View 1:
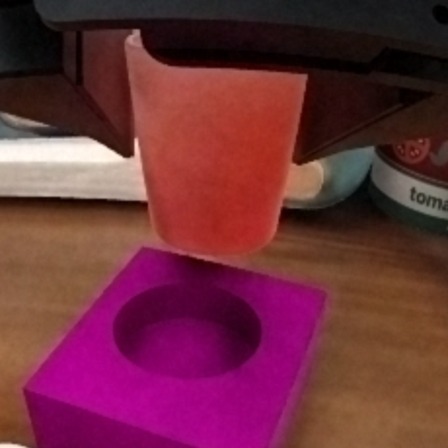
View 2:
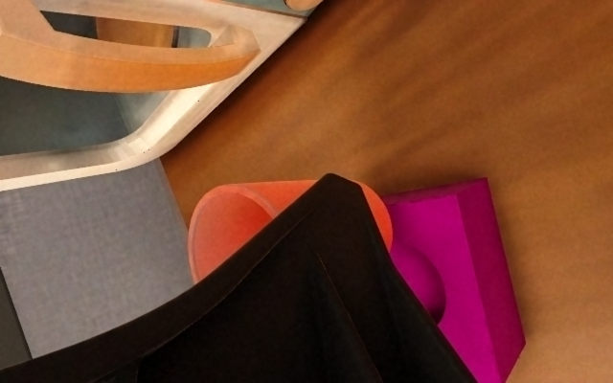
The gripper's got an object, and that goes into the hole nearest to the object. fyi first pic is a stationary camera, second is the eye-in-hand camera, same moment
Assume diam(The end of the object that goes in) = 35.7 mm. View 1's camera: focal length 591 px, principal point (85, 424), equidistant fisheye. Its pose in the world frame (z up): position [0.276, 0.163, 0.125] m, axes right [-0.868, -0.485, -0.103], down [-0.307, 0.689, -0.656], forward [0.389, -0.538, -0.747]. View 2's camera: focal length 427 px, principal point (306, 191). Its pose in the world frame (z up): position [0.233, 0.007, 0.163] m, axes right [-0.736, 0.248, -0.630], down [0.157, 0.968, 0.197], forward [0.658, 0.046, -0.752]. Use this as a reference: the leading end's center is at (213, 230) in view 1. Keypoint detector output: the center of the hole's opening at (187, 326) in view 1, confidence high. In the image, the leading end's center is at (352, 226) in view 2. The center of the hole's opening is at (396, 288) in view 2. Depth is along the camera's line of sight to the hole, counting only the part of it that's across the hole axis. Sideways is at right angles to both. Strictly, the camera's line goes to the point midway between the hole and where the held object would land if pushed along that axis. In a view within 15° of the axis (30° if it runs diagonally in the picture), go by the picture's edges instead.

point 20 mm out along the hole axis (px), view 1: (188, 258)
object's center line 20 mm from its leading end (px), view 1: (215, 161)
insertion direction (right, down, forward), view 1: [0.10, 0.66, 0.75]
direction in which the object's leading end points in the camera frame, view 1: [0.09, 0.69, 0.72]
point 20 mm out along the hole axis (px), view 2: (367, 310)
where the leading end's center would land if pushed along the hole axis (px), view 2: (371, 217)
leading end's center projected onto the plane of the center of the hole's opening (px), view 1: (212, 267)
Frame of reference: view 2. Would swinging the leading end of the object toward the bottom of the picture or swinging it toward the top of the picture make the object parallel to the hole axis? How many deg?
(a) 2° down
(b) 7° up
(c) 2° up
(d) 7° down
c
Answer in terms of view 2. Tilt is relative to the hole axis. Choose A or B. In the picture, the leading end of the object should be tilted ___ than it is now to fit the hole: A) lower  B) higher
B
